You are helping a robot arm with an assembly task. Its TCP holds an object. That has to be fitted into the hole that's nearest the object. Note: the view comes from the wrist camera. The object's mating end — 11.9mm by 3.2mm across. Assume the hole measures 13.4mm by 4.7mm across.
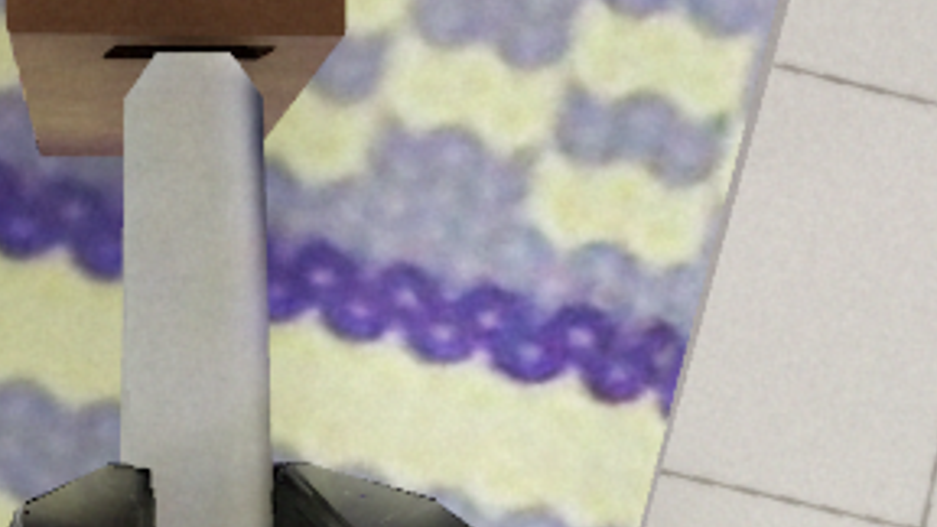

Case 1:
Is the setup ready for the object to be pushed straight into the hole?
Not yet. Turn the object 6.2° clockwise, as seen from its back end. Then push it straight in.
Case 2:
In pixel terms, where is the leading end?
(193, 55)
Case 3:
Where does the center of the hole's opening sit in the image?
(188, 52)
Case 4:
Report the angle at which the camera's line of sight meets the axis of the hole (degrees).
76.4
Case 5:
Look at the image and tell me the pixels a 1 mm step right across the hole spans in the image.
12.7
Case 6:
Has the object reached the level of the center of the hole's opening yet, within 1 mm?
Yes
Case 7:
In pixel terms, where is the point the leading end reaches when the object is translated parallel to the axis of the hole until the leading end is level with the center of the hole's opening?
(193, 51)
